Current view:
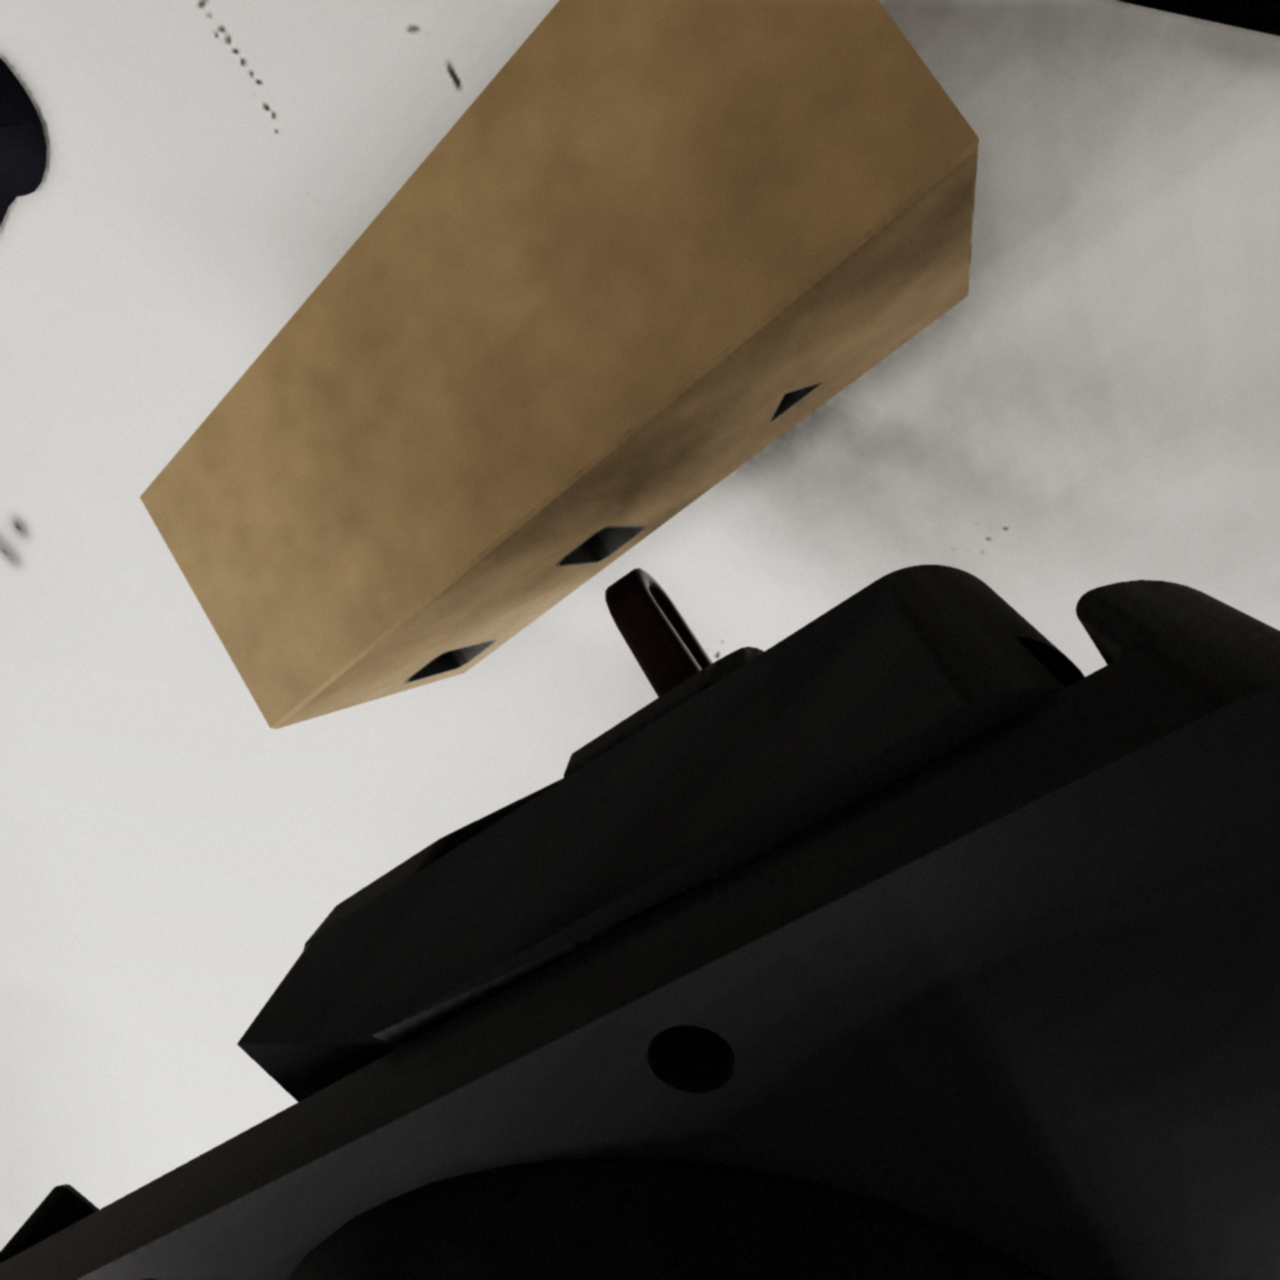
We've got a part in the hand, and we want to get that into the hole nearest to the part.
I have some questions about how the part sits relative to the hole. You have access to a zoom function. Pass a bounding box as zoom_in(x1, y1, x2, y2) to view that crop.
zoom_in(470, 460, 710, 700)
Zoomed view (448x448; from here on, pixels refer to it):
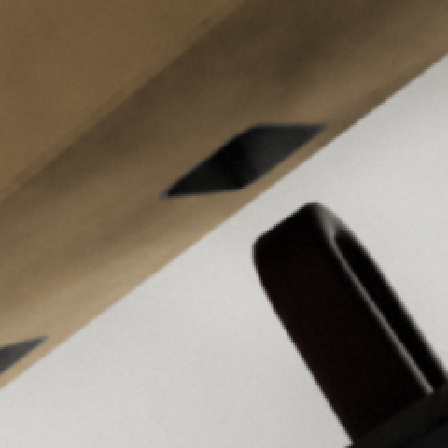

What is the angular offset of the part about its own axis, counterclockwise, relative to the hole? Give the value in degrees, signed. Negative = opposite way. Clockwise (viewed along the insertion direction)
-8

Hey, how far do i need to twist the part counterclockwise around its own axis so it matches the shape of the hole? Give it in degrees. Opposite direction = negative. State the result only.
8

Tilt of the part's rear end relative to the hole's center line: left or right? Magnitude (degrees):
0°

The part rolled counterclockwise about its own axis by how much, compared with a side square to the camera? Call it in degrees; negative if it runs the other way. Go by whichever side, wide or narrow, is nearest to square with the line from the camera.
14

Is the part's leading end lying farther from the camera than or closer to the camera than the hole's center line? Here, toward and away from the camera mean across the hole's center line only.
Farther

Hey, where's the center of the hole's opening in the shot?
(246, 160)

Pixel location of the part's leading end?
(285, 218)

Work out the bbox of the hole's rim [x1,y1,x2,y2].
[158, 126, 326, 196]

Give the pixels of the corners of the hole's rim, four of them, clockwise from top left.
(158, 196), (249, 126), (326, 126), (244, 188)

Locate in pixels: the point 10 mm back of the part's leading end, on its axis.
(338, 304)

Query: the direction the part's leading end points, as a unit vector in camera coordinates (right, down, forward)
[-0.52, -0.84, 0.11]

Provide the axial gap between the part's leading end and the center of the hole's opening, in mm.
6.5

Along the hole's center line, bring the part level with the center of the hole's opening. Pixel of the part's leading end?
(250, 162)

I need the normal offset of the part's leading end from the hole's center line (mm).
2.0
